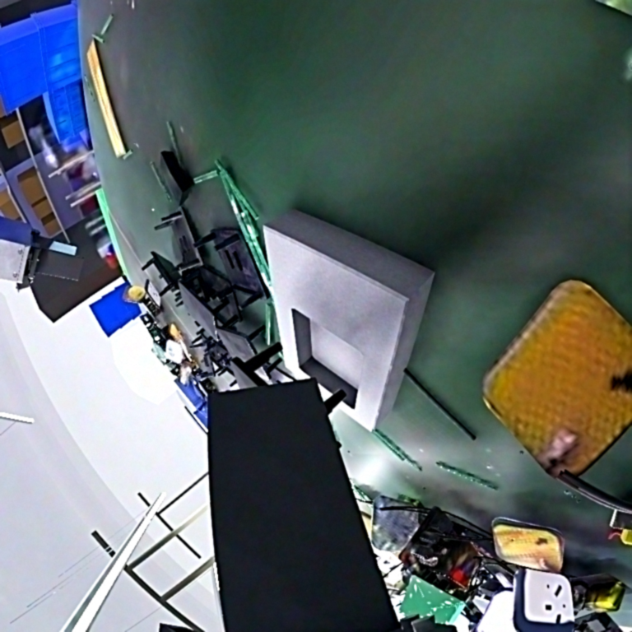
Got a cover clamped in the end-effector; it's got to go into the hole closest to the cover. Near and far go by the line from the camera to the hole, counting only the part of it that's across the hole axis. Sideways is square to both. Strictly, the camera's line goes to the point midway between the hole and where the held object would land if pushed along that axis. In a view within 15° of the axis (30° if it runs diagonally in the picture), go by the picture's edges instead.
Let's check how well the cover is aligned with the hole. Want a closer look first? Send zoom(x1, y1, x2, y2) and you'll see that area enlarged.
zoom(250, 230, 540, 520)
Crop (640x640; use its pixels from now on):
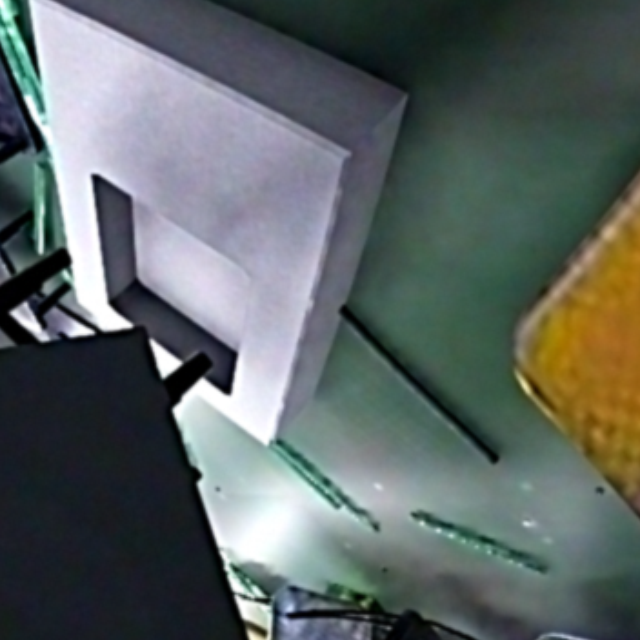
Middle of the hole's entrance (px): [166, 293]
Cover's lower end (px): [136, 372]
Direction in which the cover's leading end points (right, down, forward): [0.70, -0.49, 0.51]
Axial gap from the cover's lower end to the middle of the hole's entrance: 23 mm
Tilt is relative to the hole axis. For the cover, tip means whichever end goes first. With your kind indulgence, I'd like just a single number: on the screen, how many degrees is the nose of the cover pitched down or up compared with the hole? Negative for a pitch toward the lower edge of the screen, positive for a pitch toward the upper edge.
-3°
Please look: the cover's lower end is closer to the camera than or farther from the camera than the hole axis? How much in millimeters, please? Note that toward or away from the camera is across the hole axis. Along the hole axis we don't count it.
Closer, 19 mm
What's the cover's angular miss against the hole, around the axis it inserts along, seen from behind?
3 degrees counterclockwise
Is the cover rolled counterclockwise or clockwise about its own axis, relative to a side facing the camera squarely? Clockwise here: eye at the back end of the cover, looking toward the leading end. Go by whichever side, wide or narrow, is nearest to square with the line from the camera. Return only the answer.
Counterclockwise
